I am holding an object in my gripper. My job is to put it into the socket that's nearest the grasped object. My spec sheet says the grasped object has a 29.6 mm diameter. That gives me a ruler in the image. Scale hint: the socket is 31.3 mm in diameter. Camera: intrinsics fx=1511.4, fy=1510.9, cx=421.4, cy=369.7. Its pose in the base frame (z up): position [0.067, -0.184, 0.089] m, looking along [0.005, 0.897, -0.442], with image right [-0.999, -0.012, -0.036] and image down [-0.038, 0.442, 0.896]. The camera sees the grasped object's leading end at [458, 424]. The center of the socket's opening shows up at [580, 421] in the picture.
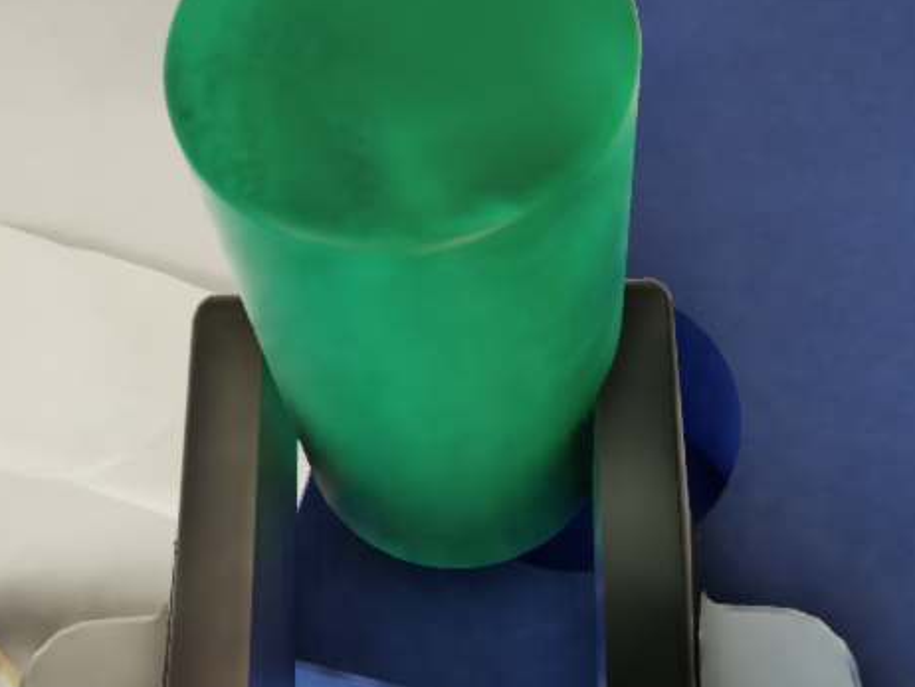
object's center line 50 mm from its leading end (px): [409, 126]
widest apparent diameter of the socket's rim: 317 px
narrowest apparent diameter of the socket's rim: 285 px
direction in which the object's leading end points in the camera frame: [0.09, 0.43, 0.90]
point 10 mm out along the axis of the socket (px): [571, 377]
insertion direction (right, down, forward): [0.18, 0.44, 0.88]
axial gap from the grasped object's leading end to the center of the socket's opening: 6.0 mm
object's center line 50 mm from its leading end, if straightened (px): [341, 120]
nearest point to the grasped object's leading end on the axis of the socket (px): [575, 395]
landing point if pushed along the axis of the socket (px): [468, 449]
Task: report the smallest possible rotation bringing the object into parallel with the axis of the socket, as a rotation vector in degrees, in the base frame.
[1, 0, 5]
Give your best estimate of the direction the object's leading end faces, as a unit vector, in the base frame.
[-0.10, 0.99, -0.02]
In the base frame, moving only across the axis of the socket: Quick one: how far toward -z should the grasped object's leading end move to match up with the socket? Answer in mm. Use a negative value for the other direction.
2.6
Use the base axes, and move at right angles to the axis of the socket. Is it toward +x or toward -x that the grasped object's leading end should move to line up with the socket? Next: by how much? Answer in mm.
-x, 11.0 mm
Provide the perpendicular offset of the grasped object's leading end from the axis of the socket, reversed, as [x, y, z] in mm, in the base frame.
[-11.0, -2.1, -2.6]
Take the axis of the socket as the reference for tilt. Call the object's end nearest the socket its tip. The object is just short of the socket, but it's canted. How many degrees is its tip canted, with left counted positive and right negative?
+5°
